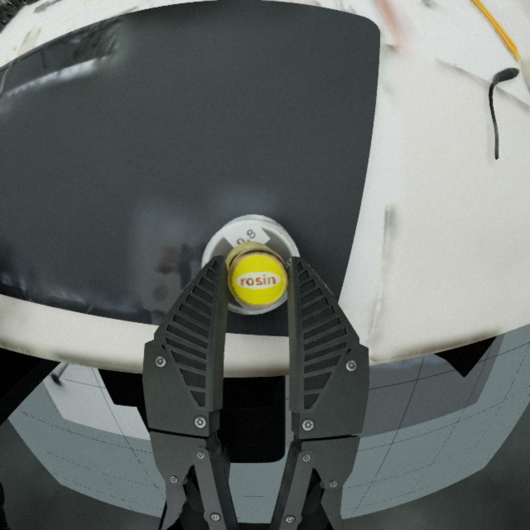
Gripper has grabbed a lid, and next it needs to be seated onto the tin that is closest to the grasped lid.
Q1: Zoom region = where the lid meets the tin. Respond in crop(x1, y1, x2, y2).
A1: crop(210, 200, 340, 330)
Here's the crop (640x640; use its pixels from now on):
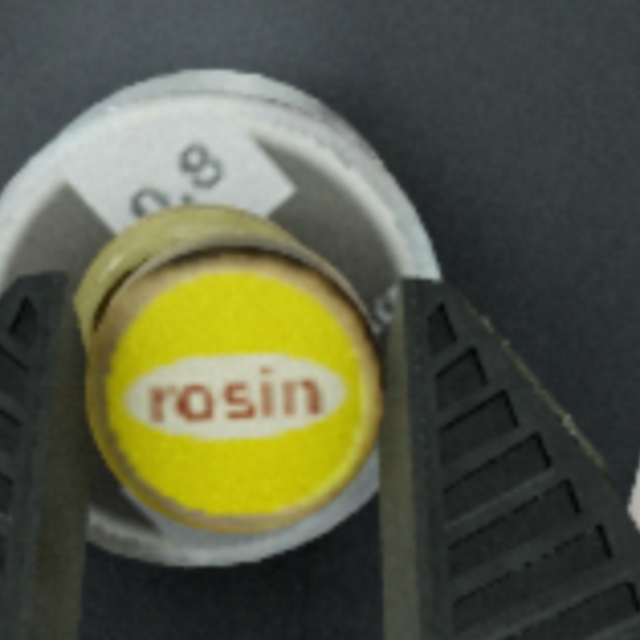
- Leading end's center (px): (236, 374)
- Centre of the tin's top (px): (199, 359)
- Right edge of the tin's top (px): (325, 370)
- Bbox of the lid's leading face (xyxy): [93, 231, 380, 507]
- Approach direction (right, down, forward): [-0.01, -0.25, 0.97]
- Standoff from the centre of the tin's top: 3.2 mm
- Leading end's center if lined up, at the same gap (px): (198, 368)
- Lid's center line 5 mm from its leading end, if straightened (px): (236, 388)
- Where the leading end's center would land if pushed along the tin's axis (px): (237, 365)
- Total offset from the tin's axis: 4.1 mm
